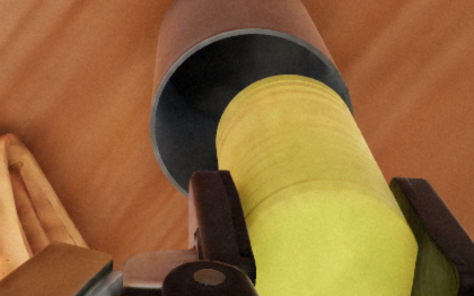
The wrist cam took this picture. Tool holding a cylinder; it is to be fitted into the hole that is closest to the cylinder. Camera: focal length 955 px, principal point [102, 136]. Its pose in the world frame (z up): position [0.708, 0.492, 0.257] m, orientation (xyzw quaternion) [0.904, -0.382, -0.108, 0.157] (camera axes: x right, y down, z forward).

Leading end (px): [285, 139]
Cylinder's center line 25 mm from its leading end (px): [299, 186]
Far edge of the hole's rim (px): [270, 211]
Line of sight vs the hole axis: 21 deg
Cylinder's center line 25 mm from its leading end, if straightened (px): [298, 188]
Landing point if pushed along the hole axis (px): [284, 136]

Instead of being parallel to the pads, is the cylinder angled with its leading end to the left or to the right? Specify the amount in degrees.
Right, 2 deg

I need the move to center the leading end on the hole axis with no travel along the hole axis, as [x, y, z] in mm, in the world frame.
[-3.5, 6.8, 0.0]

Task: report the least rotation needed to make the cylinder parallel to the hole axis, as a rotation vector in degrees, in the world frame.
[0, -1, 0]

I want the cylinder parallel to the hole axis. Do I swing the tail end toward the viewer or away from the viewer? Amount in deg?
Away, 1 deg

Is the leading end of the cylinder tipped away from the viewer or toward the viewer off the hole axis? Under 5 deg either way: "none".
none

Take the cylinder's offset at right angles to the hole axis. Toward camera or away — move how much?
4.1 mm toward the camera.

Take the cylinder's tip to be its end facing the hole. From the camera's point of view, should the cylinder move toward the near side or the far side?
Toward the near side.

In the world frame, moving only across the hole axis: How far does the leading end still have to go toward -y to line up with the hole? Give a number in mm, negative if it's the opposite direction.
-6.8
